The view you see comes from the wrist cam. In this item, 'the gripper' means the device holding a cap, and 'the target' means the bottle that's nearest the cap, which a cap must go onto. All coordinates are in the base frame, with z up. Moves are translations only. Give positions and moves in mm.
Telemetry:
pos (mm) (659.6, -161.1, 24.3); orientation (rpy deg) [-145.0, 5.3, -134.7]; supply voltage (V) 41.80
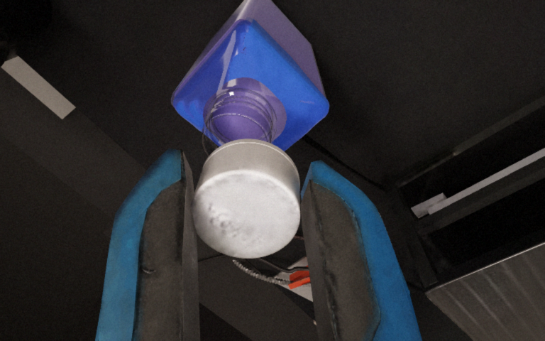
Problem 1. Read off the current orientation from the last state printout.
[-145.0, 5.3, -134.7]
